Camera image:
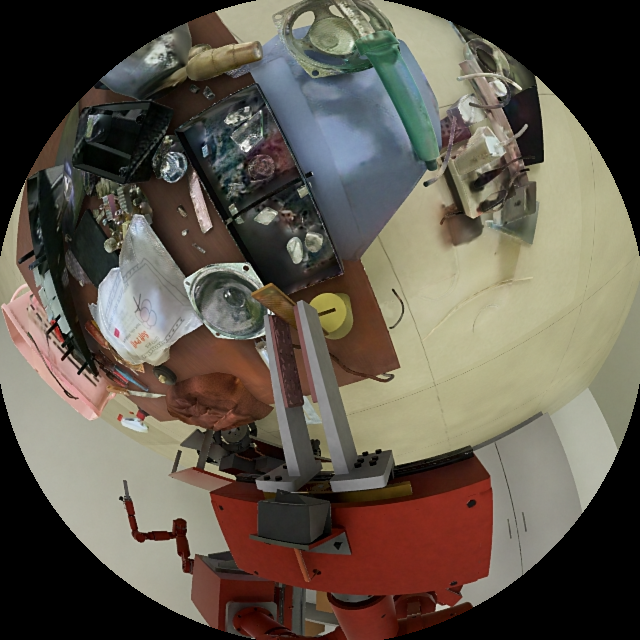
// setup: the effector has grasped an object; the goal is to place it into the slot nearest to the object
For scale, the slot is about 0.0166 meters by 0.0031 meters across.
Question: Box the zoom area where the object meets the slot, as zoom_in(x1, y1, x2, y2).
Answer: zoom_in(270, 280, 370, 380)
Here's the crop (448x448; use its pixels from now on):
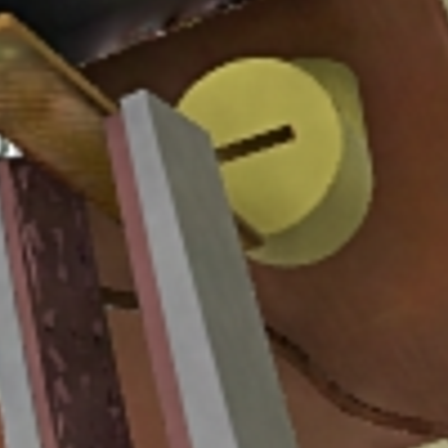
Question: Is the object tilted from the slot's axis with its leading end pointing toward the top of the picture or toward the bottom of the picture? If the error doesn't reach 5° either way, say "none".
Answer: down
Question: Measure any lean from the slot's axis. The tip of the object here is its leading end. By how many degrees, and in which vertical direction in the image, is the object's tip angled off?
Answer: 10° down
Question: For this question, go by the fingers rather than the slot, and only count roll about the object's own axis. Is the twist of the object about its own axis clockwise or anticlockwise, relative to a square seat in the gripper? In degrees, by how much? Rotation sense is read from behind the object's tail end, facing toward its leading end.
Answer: anticlockwise, 1°
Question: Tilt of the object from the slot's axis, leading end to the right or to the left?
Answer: right
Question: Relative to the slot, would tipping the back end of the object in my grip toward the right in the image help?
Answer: Yes
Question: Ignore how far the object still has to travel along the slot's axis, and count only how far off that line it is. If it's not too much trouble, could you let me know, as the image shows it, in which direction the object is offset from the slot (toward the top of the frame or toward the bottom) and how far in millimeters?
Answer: Toward the bottom of the frame, 20.5 mm
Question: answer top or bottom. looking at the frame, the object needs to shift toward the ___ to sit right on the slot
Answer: top
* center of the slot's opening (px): [249, 146]
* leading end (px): [226, 257]
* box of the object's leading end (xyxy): [185, 238, 267, 275]
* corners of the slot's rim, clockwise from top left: [204, 152], [291, 123], [295, 139], [208, 167]
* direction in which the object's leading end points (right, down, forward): [0.42, 0.39, 0.82]
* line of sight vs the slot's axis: 24°
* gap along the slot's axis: 3.5 mm
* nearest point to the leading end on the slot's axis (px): [243, 140]
